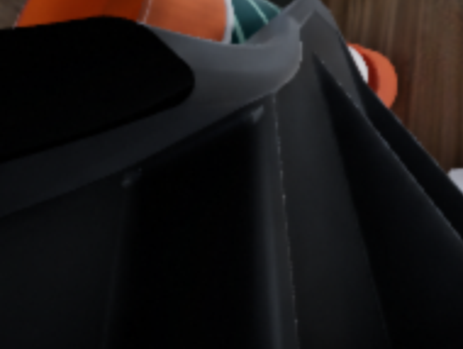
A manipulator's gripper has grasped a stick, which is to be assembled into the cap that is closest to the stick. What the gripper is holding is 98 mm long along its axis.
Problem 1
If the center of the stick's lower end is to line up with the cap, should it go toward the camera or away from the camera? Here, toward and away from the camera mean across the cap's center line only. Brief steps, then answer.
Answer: Leading end at [336, 78], cap at [345, 81]
Gap along the axis ≈ 1.6 mm
Pushed straight in, it lands at [338, 78]
Its miss has a component of 6.6 px away from the camera
Scale that way ≈ 2.53 px/mm
Offset = 6.6 / 2.53 = 2.6 mm
Answer: toward
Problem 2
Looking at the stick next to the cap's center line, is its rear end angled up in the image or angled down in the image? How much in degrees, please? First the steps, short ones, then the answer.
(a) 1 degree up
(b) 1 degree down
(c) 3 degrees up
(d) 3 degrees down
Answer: Leading end at [336, 78]
50 mm back along its center line: [260, 58]
If it were straight, that would be at [255, 68]
The difference has a component of 10.4 px up in the image
At about 4.3 px/mm, that's 10.4 / 4.3 = 2.4 mm
Its rear end leans asin(2.4 / 50) = 3° that way, so its leading end points down in the image
Answer: c
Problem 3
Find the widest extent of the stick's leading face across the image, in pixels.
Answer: 69 px
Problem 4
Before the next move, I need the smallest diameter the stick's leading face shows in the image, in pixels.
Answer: 60 px
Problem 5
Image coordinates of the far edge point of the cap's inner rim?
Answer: [315, 77]
